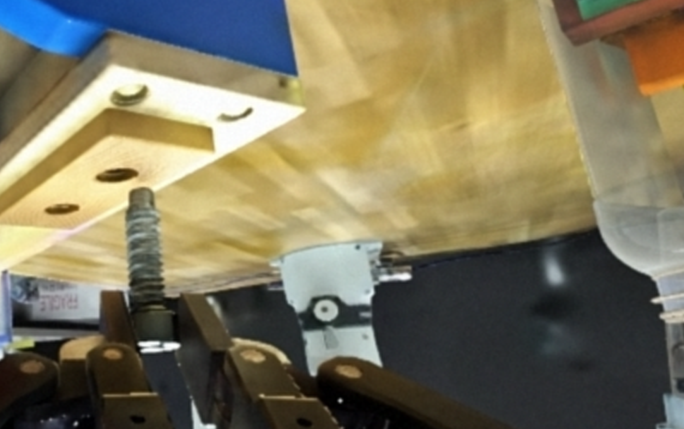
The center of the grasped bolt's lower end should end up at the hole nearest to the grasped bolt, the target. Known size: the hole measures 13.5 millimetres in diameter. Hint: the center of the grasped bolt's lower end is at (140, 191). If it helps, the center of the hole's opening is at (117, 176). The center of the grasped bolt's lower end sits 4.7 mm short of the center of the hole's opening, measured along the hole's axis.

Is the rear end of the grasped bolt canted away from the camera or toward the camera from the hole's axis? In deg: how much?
Toward, 5 deg
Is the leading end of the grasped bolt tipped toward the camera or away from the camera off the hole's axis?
Away
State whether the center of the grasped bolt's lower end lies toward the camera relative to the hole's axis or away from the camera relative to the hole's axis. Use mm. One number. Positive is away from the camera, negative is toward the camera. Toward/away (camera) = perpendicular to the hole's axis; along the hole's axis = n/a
4.4
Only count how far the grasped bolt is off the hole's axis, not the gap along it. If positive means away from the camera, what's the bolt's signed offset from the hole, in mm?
+4.4 mm
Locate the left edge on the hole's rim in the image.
(96, 178)
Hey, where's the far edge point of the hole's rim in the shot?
(118, 182)
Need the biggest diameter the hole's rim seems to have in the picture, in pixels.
42 px
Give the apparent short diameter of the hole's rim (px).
14 px
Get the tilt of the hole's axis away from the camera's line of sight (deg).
70 deg
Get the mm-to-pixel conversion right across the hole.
3.1
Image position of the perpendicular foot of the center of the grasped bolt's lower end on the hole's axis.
(118, 189)
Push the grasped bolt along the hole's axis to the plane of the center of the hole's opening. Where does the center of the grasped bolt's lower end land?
(139, 177)
